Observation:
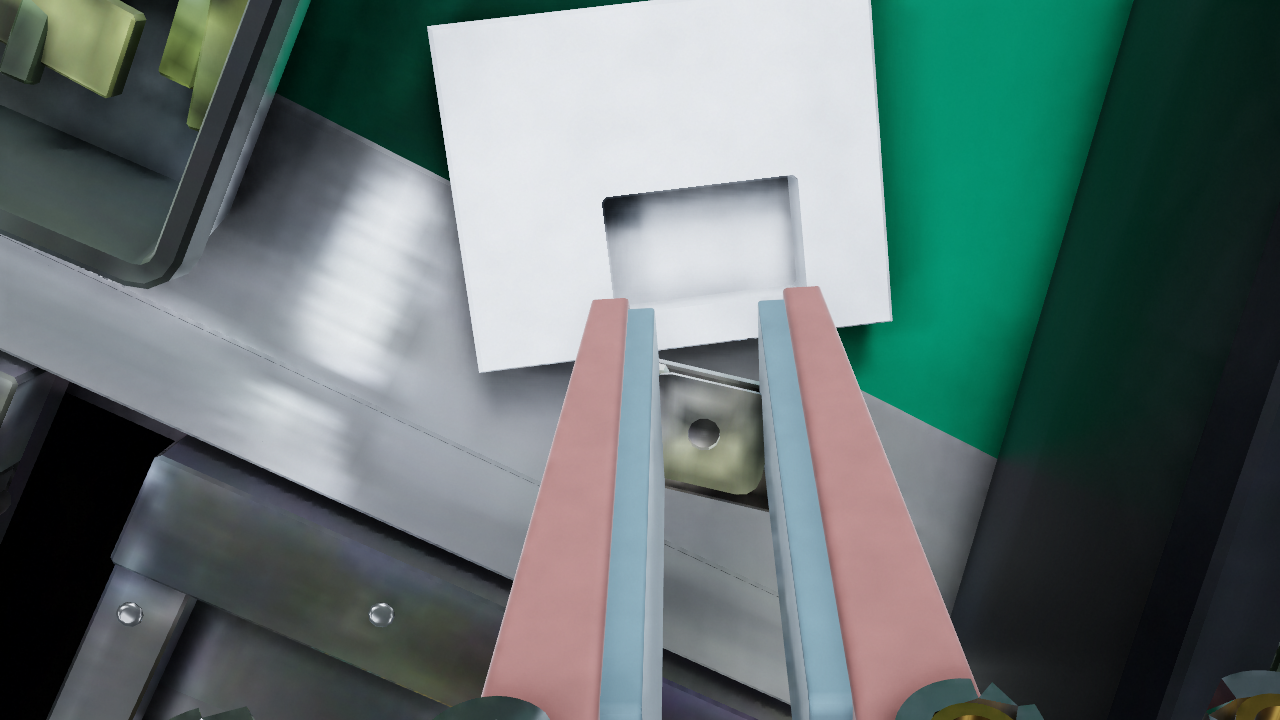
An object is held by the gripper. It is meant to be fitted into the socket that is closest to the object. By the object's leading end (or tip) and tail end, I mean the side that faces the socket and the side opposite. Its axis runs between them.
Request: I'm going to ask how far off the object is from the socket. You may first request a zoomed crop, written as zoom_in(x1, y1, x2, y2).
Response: zoom_in(210, 30, 900, 720)
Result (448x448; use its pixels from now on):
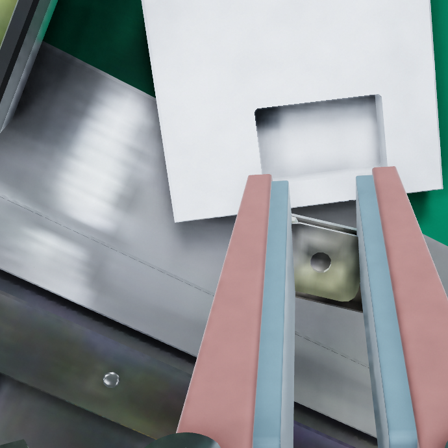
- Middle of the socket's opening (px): (321, 139)
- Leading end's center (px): (314, 257)
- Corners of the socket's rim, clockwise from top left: (254, 109), (381, 93), (387, 169), (263, 185)
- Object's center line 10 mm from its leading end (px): (313, 266)
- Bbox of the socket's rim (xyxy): [254, 93, 387, 185]
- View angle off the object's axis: 9°
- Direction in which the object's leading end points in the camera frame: [0.06, -0.09, 0.99]
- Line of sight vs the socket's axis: 9°
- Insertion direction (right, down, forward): [-0.06, -0.21, 0.98]
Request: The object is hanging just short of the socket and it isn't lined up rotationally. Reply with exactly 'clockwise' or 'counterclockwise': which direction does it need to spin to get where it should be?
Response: counterclockwise
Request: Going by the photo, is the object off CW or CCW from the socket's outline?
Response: It's off 19° CW.
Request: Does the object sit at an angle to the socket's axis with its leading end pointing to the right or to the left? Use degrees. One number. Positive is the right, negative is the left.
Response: +7
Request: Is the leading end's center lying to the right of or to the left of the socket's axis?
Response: Left
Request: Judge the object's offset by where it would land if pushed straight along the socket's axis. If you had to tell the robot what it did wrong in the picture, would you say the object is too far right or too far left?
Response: I'd say it's too far left.
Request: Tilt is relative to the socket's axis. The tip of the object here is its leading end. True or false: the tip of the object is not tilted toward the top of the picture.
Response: True
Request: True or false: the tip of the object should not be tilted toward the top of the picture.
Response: False
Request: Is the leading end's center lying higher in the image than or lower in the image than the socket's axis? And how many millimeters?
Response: 21.0 mm lower
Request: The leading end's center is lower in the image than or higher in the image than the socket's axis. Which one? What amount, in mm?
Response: 21.0 mm lower
